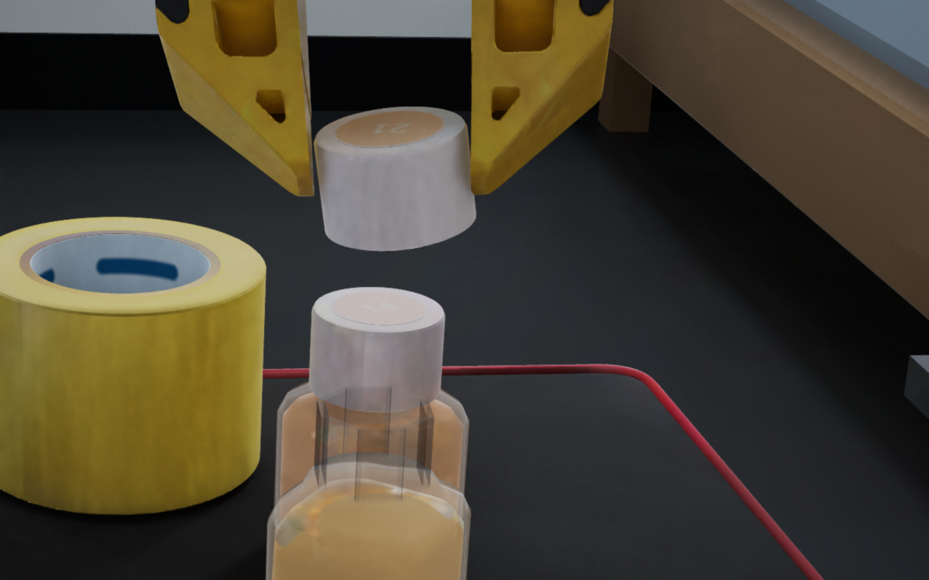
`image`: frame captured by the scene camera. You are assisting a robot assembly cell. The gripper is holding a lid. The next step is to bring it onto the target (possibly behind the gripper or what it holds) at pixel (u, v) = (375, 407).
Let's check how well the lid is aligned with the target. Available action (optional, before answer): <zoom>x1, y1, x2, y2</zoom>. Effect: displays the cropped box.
<zoom>140, 0, 680, 540</zoom>
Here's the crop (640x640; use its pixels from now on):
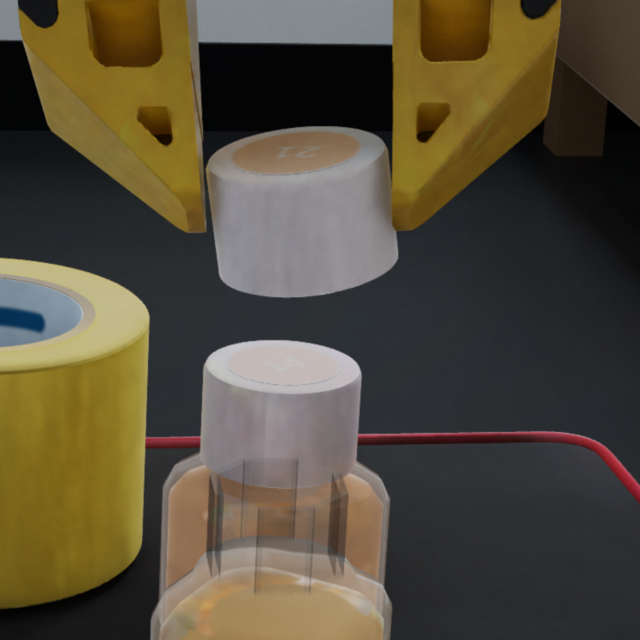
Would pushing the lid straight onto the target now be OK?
Not yet. Tilt the lid's top 9.0° right and 2.9° away from the camera, pivoting on its lower end. Move the lid 3 mm left and 3 mm towards the camera. Then slide it straight on.
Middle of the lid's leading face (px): [308, 265]
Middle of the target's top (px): [278, 483]
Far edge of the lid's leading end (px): [309, 234]
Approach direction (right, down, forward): [-0.06, 0.94, 0.34]
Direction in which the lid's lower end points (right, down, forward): [0.09, 0.92, 0.38]
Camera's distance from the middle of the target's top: 41.0 cm
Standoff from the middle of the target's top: 36 mm
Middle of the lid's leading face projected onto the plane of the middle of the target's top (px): [297, 478]
